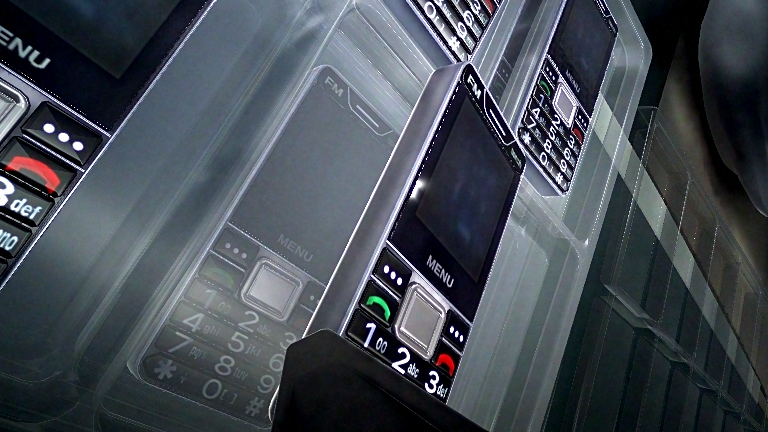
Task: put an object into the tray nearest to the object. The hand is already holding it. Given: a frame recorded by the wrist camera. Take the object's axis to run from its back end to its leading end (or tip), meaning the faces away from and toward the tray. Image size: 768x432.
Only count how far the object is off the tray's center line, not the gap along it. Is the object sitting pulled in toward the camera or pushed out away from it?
Pushed out away from the camera, 12.3 mm.

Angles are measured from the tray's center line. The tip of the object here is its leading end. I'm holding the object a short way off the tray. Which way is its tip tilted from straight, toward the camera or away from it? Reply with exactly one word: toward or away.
toward

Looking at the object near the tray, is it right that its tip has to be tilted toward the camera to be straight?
No

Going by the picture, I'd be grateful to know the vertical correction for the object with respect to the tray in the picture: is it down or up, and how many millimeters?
Up, 1.1 mm

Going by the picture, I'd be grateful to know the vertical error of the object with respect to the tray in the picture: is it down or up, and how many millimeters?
Down, 1.1 mm
